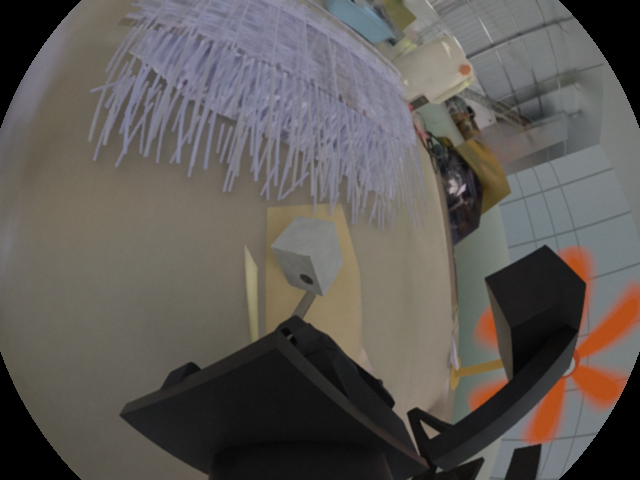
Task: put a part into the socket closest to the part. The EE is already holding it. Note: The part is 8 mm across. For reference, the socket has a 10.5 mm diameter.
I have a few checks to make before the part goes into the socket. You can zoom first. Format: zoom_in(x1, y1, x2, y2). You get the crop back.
zoom_in(280, 250, 380, 350)
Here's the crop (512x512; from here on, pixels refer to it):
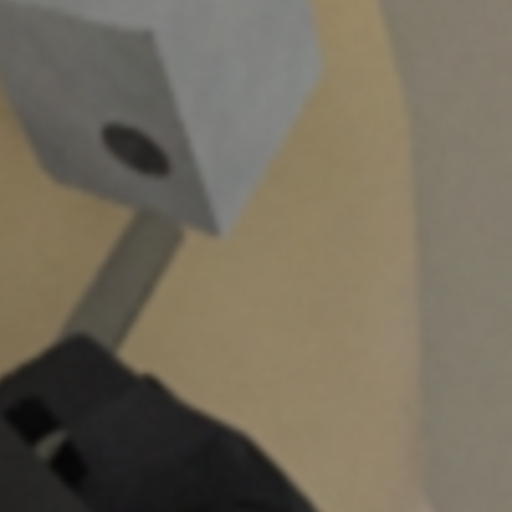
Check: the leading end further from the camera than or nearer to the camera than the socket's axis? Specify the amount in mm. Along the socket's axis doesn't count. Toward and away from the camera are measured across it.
Nearer, 7.3 mm
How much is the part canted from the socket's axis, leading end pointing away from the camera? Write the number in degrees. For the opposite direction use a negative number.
5
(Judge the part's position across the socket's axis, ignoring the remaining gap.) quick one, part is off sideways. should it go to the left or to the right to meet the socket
to the left
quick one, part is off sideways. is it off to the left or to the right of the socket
to the right
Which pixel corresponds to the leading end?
(160,224)
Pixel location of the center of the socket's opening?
(135,150)
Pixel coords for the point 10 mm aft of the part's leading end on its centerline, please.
(127,278)
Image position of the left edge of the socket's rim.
(106,132)
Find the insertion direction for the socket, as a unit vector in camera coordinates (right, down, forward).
[0.47, -0.65, 0.60]
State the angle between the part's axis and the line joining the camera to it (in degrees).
61°
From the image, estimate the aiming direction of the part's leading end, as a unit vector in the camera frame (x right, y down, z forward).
[0.43, -0.61, 0.66]
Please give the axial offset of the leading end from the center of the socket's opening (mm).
11.5 mm
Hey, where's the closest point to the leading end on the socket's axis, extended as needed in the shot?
(97,208)
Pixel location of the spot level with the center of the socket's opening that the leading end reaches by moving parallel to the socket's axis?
(198,164)
